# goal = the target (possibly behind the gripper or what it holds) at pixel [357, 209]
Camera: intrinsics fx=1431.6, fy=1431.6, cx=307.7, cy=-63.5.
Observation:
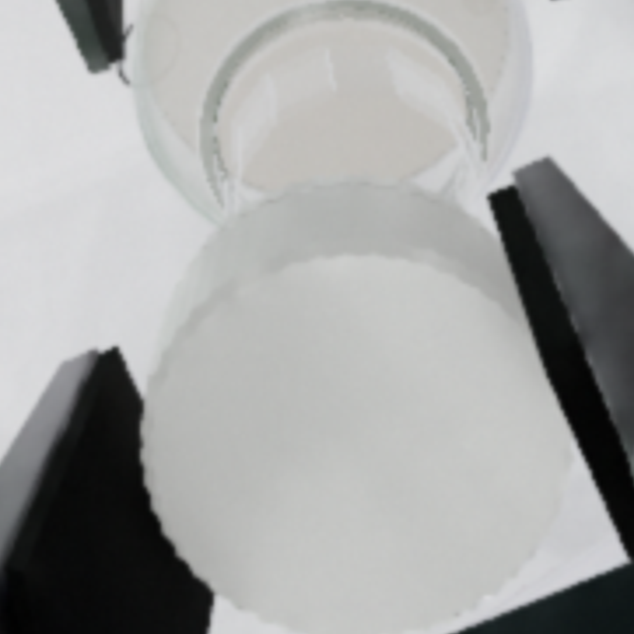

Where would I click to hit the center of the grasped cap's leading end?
(351, 355)

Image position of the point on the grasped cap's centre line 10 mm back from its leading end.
(354, 404)

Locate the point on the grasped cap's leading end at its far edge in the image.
(379, 529)

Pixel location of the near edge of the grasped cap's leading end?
(322, 173)

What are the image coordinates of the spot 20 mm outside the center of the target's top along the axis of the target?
(372, 292)

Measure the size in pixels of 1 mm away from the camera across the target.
7.4

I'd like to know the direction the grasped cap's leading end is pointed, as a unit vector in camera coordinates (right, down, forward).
[0.00, -0.16, 0.99]

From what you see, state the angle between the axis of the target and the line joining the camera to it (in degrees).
27

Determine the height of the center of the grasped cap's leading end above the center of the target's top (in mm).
34

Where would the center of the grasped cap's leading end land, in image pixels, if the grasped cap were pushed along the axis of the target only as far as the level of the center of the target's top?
(329, 201)

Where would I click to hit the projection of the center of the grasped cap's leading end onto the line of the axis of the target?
(386, 364)

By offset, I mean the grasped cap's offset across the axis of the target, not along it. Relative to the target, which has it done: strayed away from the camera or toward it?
toward

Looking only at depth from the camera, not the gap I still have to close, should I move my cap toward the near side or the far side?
Toward the far side.

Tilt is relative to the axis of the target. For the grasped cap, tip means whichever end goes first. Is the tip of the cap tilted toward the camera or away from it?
away

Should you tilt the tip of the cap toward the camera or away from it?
toward

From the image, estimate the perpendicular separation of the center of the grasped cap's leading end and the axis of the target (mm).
4
